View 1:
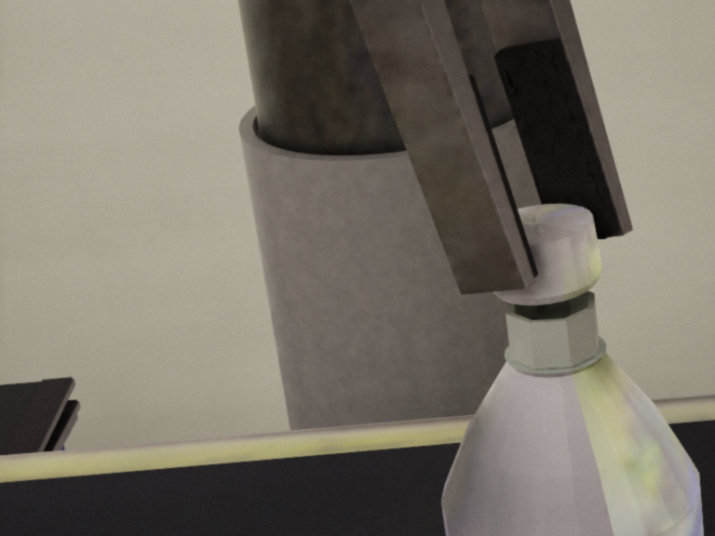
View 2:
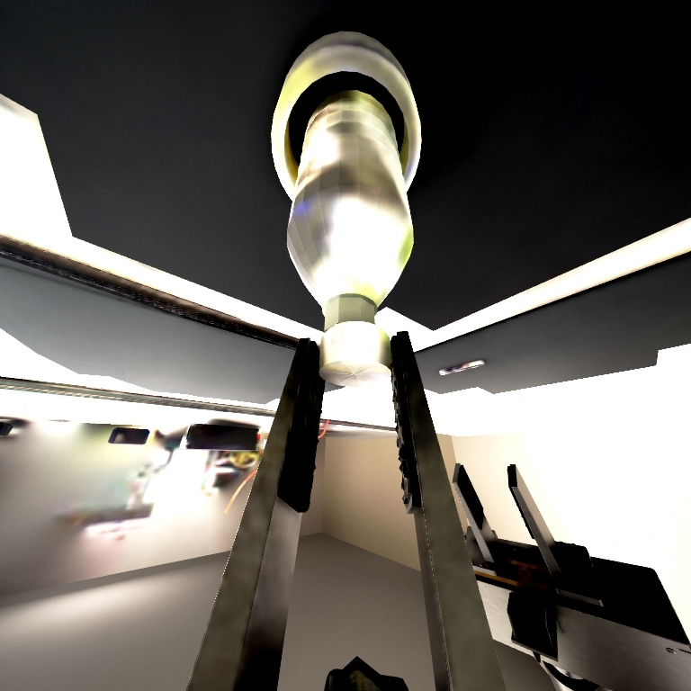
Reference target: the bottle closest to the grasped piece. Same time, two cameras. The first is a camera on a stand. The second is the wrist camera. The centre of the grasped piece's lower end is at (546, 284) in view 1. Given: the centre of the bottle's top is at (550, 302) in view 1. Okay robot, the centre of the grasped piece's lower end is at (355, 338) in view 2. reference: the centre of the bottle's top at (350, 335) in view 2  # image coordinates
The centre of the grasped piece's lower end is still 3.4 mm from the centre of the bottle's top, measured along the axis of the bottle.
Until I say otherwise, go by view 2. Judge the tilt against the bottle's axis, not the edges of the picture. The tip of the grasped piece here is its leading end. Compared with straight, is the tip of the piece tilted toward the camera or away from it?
The tip is tilted 3° away from the camera.
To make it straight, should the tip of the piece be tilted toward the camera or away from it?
The tip should be tilted 3° toward the camera.
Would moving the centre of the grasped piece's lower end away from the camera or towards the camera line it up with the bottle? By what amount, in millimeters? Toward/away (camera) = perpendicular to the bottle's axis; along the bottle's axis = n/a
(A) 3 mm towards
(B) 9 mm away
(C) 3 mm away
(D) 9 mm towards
C
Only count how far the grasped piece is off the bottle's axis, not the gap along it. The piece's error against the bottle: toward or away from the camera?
Toward
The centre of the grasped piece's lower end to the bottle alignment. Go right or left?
left
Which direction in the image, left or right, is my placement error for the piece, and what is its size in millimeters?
Right, 2 mm
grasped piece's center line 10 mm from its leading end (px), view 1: (540, 247)
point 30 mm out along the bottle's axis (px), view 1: (538, 191)
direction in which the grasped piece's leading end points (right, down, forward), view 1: [0.18, 0.92, 0.35]
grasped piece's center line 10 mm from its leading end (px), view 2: (355, 360)
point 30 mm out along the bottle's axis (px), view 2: (350, 404)
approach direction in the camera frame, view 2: [0.01, -0.89, 0.45]
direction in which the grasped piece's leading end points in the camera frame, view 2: [0.03, -0.87, 0.49]
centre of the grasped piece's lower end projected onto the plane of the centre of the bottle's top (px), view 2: (355, 331)
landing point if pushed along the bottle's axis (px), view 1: (547, 296)
